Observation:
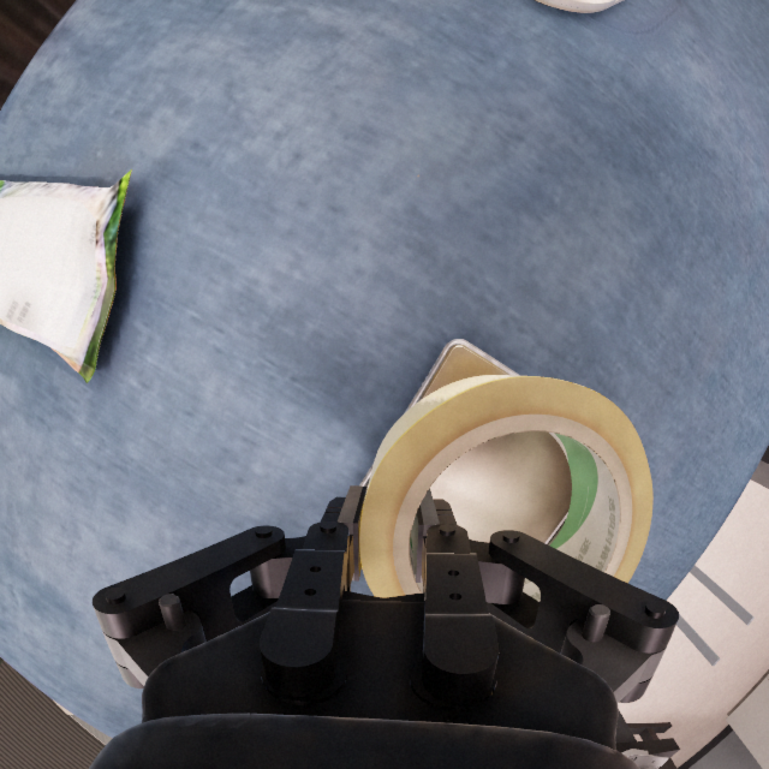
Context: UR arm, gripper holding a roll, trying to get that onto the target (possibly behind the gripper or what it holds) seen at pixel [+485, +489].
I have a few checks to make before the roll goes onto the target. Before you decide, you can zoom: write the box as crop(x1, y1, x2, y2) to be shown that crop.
crop(110, 170, 580, 640)
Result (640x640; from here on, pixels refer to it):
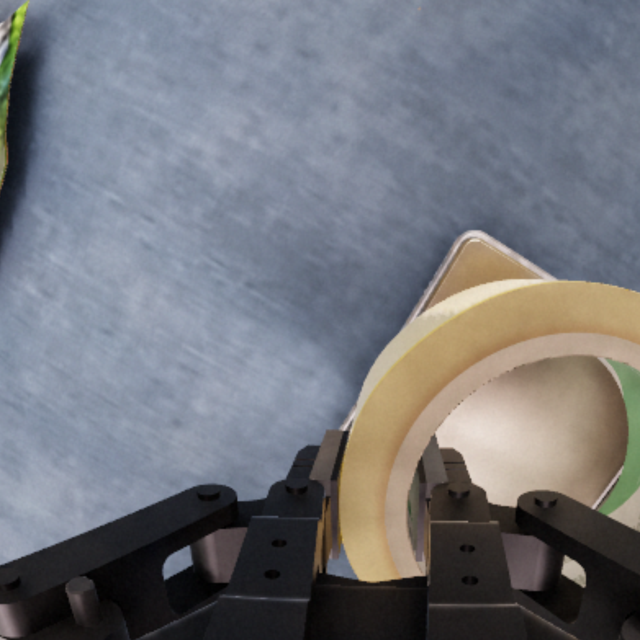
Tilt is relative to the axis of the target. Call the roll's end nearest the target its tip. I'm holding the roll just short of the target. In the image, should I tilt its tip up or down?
Up
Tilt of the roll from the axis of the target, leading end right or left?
Right
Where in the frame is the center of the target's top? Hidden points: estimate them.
x=510, y=434
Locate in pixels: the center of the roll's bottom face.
x=519, y=444
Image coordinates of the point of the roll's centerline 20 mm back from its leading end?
x=534, y=466
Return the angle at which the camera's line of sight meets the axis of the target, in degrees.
30
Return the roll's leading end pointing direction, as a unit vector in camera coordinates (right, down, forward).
[0.03, -0.04, 1.00]
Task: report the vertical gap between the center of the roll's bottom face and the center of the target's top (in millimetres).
9.3
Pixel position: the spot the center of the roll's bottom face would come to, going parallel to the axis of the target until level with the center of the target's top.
x=511, y=433
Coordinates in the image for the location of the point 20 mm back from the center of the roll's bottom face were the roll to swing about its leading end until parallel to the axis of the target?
x=537, y=473
